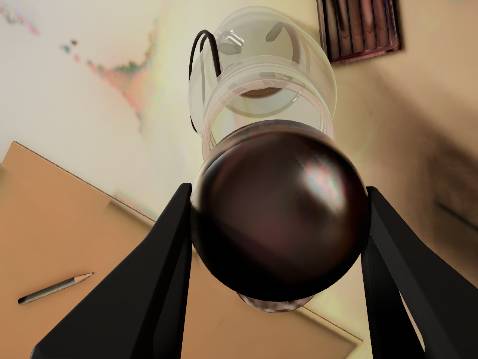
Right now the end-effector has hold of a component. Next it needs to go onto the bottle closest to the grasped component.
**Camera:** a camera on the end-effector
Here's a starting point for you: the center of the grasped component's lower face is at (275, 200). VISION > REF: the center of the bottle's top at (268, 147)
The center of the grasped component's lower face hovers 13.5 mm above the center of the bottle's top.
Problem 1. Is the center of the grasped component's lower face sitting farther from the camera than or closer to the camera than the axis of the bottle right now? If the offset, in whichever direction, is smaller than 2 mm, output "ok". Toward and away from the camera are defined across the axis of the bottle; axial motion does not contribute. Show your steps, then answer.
Leading end at (275, 200), bottle at (268, 147)
Gap along the axis ≈ 13.5 mm
Pushed straight on, it lands at (273, 185)
Its miss has a component of 38.4 px farther from the camera
Scale that way ≈ 2.71 px/mm
Offset = 38.4 / 2.71 = 14.2 mm
=> farther
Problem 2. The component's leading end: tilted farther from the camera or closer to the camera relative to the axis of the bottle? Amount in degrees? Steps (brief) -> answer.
Leading end at (275, 200)
20 mm back along its center line: (279, 222)
If it were straight, that would be at (279, 226)
The difference has a component of 4.7 px closer to the camera
At about 3.1 px/mm, that's 4.7 / 3.1 = 1.5 mm
Its back end leans asin(1.5 / 20) = 4° that way, so its leading end points farther from the camera
=> 4° farther
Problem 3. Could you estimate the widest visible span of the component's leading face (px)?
164
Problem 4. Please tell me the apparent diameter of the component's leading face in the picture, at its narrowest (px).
154
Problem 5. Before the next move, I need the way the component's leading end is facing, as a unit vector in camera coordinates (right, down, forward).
[0.02, -0.28, 0.96]
